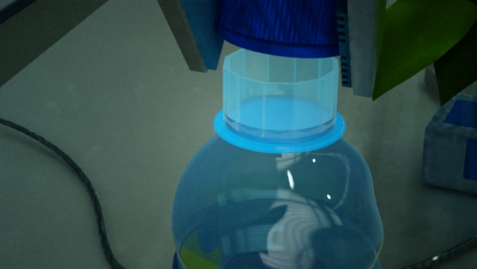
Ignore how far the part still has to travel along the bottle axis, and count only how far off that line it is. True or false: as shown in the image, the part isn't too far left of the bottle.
True
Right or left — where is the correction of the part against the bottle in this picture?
Left
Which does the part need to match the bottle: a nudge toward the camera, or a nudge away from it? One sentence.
It needs a nudge toward the camera.
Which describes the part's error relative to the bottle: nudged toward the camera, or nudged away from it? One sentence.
It's nudged away from the camera.
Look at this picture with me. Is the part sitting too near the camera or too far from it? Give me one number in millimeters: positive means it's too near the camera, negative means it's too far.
-5 mm
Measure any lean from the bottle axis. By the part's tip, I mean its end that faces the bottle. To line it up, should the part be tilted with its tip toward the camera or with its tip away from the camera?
Tilt it 5° with its tip away from the camera.
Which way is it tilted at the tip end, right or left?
left
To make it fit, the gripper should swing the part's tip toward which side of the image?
Right
